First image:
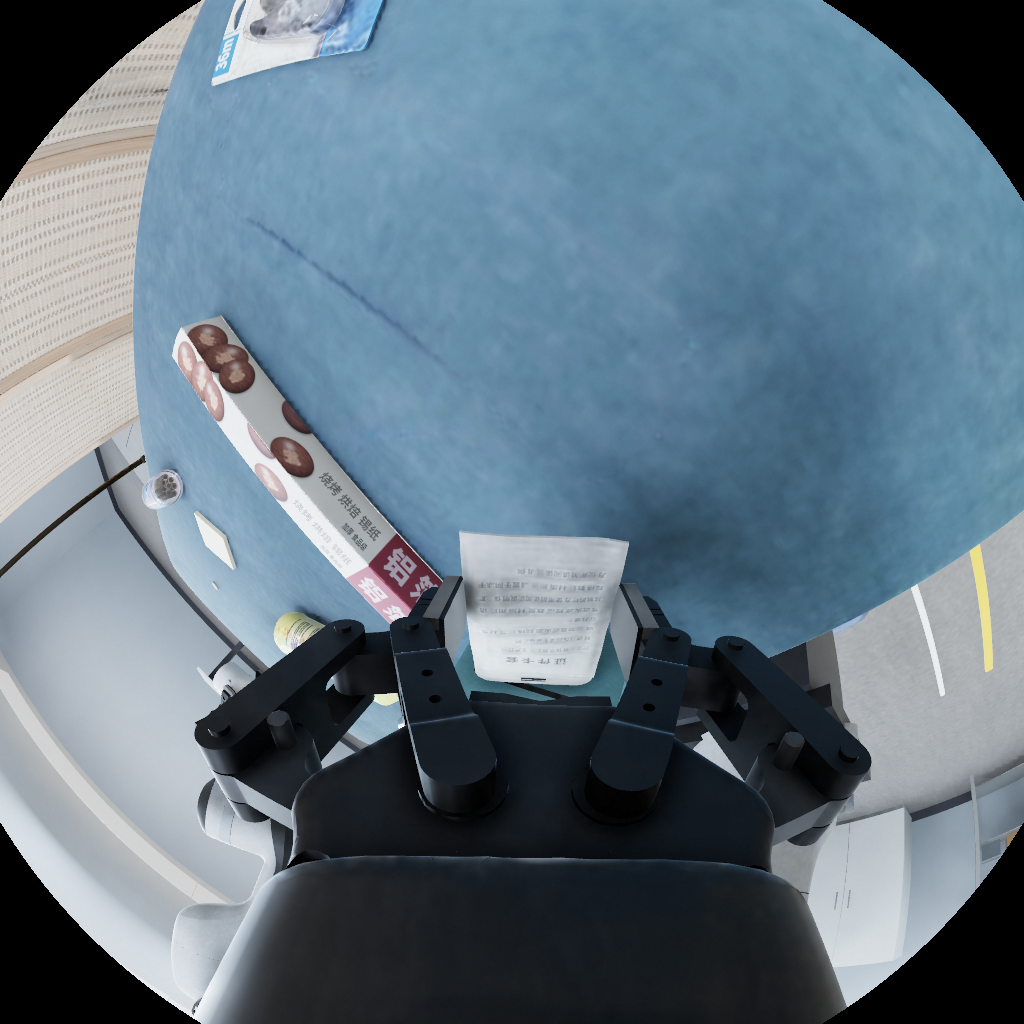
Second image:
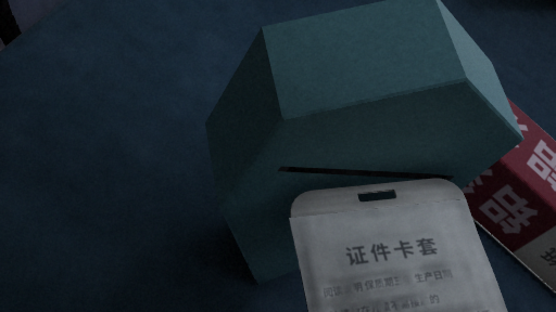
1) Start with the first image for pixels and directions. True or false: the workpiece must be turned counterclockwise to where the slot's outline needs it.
False
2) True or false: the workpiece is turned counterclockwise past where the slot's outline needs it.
True
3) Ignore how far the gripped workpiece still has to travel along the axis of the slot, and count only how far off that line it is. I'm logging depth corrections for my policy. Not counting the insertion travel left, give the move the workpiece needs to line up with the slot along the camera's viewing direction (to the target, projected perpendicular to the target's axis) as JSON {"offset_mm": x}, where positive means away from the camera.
{"offset_mm": -1.9}
